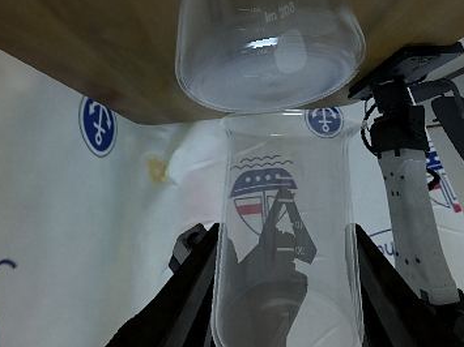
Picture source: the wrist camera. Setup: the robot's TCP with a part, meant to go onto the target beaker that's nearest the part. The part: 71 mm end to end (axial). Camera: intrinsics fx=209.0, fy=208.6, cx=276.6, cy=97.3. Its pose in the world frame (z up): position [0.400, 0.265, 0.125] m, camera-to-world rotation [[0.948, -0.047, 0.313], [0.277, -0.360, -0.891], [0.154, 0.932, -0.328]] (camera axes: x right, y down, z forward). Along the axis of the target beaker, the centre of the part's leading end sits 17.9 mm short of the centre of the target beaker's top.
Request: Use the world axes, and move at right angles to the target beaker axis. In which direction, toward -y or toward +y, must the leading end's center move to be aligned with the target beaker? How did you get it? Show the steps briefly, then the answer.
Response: Move to the right ≈ -4.4 mm, along [0.94, 0.35, 0.00]
Move away from the viewer ≈ 1.2 mm, along [0.35, -0.94, 0.00]
y: -4.4 × 0.35 + 1.2 × -0.94 = -2.7 mm
Answer: -y
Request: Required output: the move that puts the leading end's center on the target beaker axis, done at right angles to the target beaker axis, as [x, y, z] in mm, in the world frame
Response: [-3.7, -2.7, 0.0]
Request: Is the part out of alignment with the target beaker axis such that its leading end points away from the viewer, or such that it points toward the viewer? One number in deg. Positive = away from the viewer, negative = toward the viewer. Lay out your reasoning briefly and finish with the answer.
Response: If it were straight, the part would be seen about 79° from end-on
It's seen about 79° from end-on
Its rear end leans 79 - 79 = 0°
Answer: 0
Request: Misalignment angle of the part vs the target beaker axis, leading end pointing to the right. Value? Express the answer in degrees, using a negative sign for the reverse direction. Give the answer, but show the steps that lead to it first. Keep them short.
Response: Leading end at (291, 124)
50 mm back along its center line: (292, 257)
If it were straight, that would be at (315, 256)
The difference has a component of 23.3 px to the left
At about 2.7 px/mm, that's 23.3 / 2.7 = 8.6 mm
Its rear end leans asin(8.6 / 50) = 10° that way, so its leading end points to the right
Answer: 10
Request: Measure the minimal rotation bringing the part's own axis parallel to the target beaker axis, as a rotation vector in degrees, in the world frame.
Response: [-4, 9, 0]
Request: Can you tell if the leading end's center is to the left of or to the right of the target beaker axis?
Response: right
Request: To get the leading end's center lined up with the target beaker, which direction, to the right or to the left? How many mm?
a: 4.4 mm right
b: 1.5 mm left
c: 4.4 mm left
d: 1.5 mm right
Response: c
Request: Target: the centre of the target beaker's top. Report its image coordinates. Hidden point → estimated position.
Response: (275, 90)
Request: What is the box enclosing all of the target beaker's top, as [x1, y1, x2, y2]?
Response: [190, 43, 358, 114]
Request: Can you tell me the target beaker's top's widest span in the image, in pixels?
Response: 170 px
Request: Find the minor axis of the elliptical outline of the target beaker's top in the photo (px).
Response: 65 px
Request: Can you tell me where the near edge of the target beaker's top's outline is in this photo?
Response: (265, 46)
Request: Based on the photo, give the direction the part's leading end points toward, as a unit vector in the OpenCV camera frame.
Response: [0.02, -0.95, 0.31]
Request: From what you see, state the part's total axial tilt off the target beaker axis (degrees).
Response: 10°
